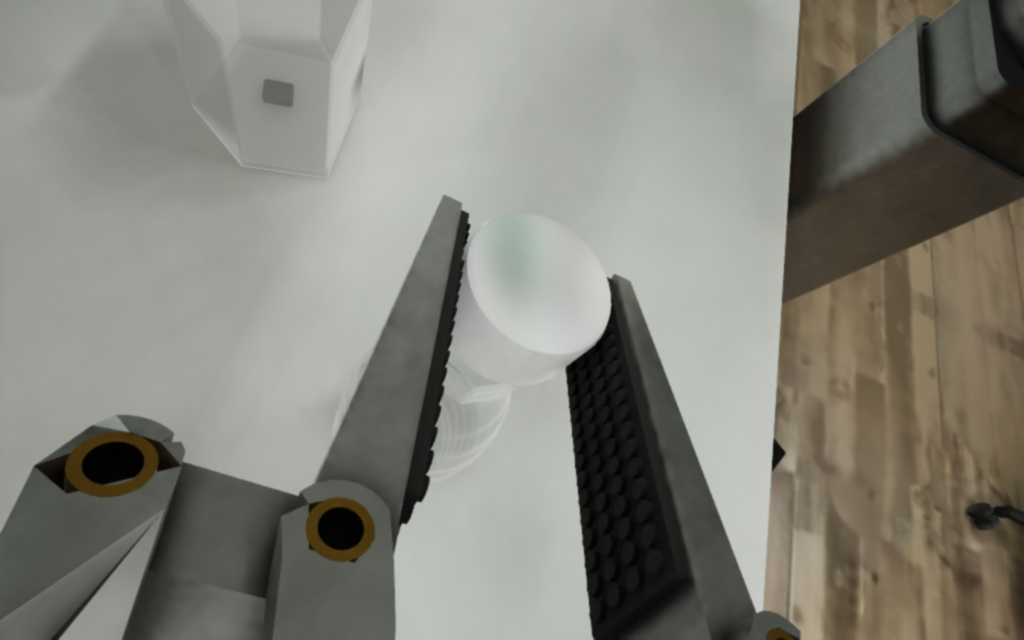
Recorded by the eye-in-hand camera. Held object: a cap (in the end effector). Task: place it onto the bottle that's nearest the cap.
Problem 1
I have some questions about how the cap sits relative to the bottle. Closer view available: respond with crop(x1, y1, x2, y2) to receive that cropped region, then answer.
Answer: crop(380, 210, 660, 490)
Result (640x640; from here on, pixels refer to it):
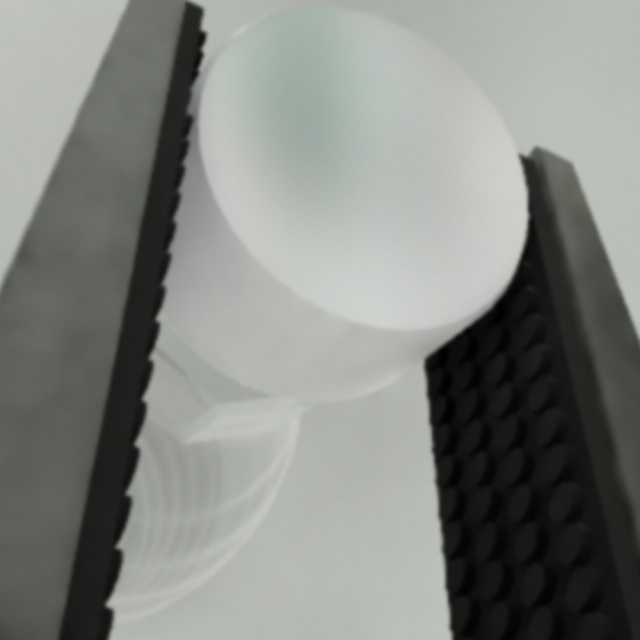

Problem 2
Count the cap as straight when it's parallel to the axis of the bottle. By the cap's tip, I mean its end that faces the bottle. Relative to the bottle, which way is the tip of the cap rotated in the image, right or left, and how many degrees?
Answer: Left, 5 degrees

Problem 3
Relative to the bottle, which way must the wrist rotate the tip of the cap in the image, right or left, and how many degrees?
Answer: Right, 5 degrees

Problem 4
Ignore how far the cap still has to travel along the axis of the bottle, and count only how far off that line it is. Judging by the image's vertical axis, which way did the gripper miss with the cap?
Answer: Up

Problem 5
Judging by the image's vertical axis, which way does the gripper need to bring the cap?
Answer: Down

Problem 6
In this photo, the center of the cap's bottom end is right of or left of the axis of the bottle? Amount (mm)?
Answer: 1 mm right

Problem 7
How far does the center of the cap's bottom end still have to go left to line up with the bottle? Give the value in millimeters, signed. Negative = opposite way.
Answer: 1

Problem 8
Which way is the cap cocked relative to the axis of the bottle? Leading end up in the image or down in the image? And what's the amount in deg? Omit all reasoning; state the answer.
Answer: 8° down

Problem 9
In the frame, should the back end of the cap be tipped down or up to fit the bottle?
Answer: down
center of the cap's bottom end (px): x=288, y=249
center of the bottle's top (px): x=245, y=292
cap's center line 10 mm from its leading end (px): x=330, y=203
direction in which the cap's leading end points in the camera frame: [-0.41, 0.42, 0.81]
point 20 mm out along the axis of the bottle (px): x=307, y=231
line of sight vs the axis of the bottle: 24°
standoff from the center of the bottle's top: 11 mm
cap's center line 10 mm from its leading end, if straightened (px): x=322, y=215
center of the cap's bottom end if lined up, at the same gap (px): x=277, y=260
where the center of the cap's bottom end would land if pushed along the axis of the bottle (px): x=255, y=281
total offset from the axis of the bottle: 2 mm
